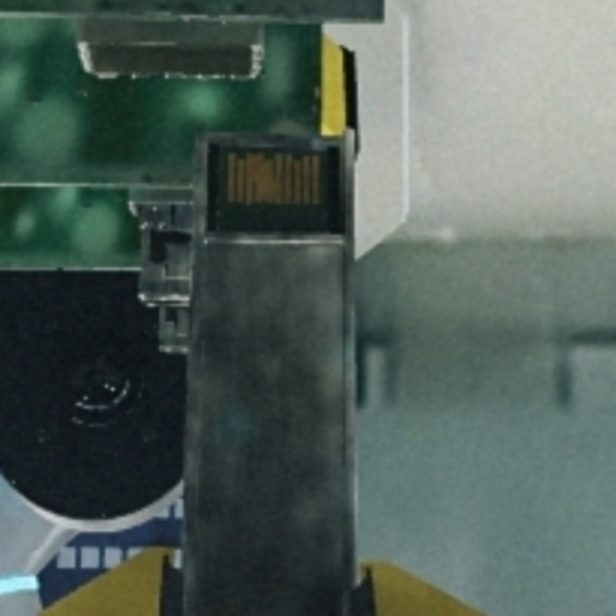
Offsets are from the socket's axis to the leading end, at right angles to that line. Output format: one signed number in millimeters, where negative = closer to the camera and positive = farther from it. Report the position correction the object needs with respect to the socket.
-3.8
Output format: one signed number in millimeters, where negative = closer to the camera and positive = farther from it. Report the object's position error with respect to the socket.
3.8
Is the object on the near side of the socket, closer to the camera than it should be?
No
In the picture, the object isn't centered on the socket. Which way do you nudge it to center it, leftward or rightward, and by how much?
Leftward, 9.0 mm
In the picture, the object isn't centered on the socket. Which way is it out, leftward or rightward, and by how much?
Rightward, 9.0 mm
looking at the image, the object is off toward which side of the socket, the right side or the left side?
the right side
